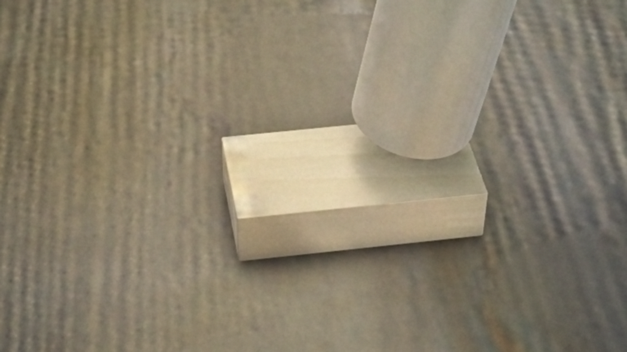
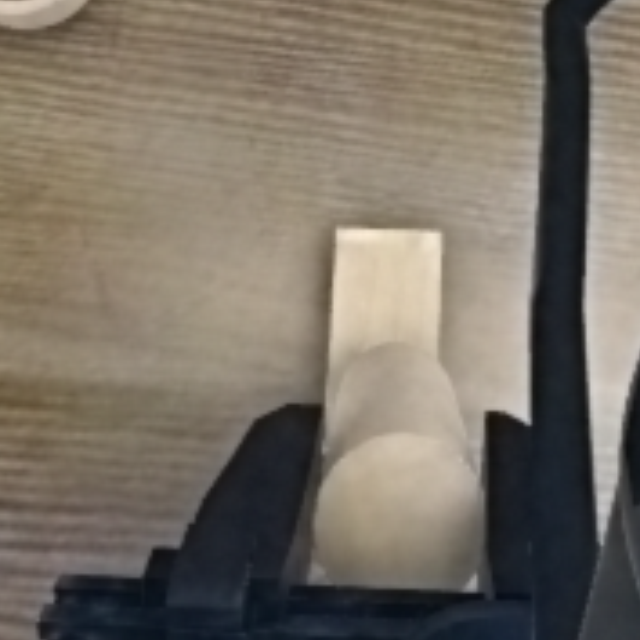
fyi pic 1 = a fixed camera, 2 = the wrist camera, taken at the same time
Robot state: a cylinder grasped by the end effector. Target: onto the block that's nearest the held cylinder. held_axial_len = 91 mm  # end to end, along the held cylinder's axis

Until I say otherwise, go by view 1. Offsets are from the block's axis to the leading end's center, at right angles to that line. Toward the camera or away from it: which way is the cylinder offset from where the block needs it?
Away

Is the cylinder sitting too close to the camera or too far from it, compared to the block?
Too far

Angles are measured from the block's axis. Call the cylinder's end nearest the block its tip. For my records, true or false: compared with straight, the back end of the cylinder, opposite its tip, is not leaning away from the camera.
True

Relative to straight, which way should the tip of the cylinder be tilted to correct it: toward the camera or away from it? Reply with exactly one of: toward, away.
toward

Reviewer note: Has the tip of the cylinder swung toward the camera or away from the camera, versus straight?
The tip has swung 2° away from the camera.

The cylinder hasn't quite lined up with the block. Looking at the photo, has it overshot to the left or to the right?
It has overshot to the right.

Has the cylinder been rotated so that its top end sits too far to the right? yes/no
yes

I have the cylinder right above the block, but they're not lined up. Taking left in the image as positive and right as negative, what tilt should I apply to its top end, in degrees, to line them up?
9°
